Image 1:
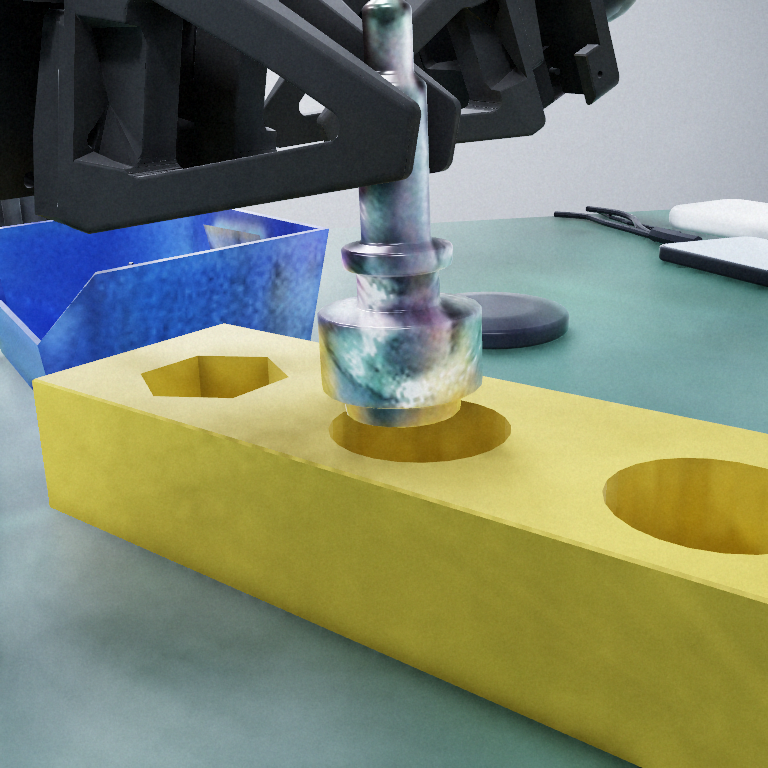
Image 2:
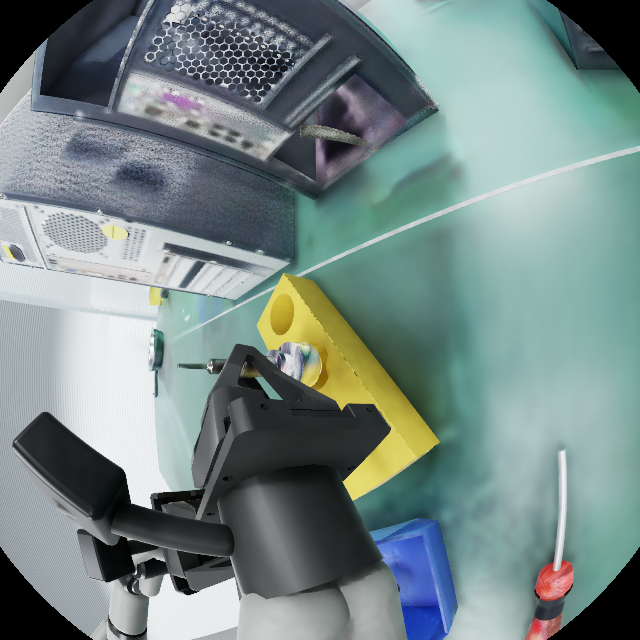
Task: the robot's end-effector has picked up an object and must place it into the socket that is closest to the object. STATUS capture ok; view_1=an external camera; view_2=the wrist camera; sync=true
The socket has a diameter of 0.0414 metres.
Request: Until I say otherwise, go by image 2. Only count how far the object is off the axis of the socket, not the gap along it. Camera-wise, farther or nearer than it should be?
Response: Nearer
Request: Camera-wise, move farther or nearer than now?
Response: Farther
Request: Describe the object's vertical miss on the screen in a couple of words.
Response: Too far up
